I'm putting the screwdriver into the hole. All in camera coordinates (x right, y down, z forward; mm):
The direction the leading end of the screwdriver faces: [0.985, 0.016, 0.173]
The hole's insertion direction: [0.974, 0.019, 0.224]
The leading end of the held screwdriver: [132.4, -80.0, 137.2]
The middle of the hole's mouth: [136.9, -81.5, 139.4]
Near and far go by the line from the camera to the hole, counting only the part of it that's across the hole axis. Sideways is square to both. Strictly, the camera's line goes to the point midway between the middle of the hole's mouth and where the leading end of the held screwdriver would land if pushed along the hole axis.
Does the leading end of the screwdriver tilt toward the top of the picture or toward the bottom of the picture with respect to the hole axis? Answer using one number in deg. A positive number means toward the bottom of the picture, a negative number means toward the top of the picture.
-2

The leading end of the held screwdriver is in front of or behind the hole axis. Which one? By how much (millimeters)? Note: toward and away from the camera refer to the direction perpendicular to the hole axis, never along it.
1.8 mm in front

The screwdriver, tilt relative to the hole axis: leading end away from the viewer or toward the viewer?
toward
